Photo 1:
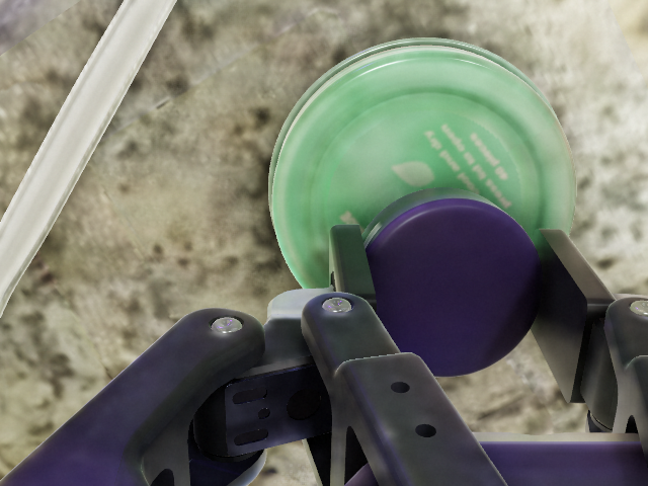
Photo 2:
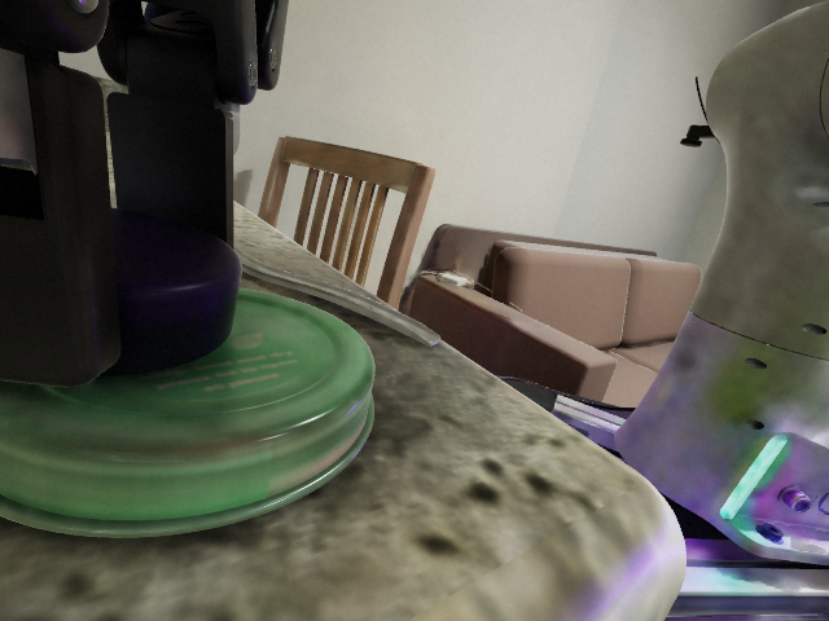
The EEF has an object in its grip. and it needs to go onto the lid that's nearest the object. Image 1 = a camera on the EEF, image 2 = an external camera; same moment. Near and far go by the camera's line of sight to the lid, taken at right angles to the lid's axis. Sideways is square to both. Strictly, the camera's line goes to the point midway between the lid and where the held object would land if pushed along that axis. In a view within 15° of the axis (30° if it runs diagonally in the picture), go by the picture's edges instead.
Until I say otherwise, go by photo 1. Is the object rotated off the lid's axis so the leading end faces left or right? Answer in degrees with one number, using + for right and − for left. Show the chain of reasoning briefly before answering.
Leading end at (437, 272)
10 mm back along its center line: (447, 286)
If it were straight, that would be at (443, 290)
The difference has a component of 4.7 px right
At about 4.66 px/mm, that's 4.7 / 4.66 = 1.0 mm
Its tail end leans asin(1.0 / 10) = 6° that way, so its leading end points left
=> -6
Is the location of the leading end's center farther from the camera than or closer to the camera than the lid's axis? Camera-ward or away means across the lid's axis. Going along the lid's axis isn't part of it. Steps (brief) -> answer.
Photo 1: leading end at (437, 272), lid at (424, 208)
Photo 2: leading end at (115, 315), lid at (203, 337)
Let g be the gap along the axis, d the offset away from photo 1's camera, and s the offset to the right in photo 1
s ≈ -2.1 mm
In photo 1 it looks 14.9 mm out along the axis: 0.33 g + 0.94 d + 0.02 s = 14.9
In photo 2 it looks 3.7 mm out along the axis: 0.91 g - 0.01 d - 0.42 s = 3.7
Solving: g = 3.3 mm, d = 14.8 mm
=> Farther
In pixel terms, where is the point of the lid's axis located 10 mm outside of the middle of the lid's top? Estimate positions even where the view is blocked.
(429, 222)
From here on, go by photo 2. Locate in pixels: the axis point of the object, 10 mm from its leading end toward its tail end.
(117, 265)
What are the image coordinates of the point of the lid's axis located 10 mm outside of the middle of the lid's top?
(205, 289)
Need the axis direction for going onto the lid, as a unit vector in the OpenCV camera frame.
[-0.20, 0.93, 0.31]
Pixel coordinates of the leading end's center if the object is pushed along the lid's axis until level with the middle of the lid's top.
(115, 332)
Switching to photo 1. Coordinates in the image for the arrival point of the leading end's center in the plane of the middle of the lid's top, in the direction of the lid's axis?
(435, 267)
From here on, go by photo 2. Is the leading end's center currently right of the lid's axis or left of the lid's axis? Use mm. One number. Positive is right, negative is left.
-14.5
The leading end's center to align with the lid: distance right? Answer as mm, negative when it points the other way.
14.5
